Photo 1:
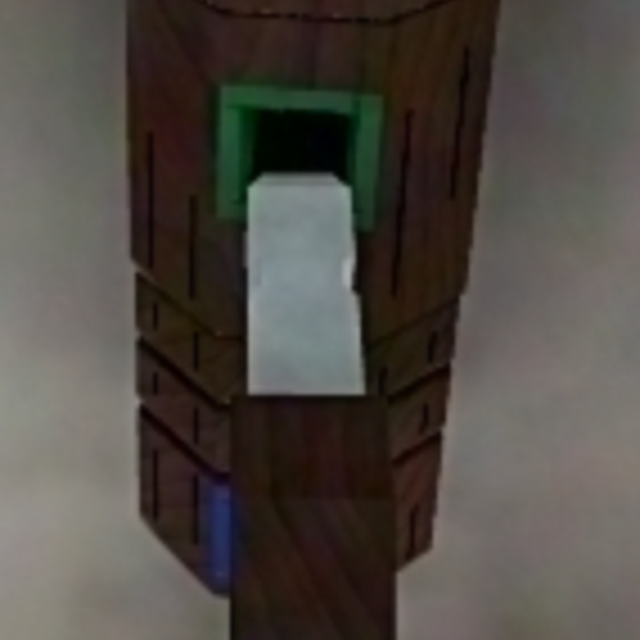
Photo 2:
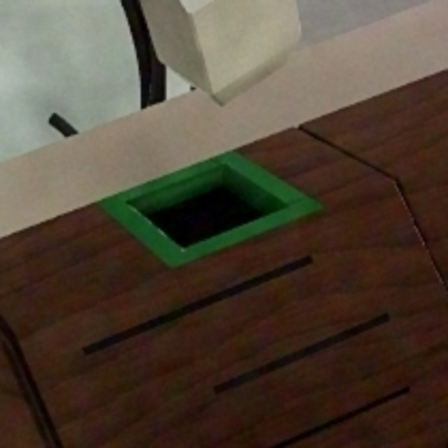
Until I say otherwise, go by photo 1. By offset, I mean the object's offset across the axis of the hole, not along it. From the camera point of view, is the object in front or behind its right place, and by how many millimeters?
In front, 4.6 mm
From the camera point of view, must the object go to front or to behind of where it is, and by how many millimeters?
To behind, 4.6 mm
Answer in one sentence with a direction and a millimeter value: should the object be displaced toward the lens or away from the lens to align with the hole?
It should be displaced 4.6 mm away from the lens.
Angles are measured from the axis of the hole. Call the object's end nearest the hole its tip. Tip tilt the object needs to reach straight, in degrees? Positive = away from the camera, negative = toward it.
+14°
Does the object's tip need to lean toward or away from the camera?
It needs to lean away from the camera.
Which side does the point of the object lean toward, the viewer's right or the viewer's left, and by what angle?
The viewer's left, 6°
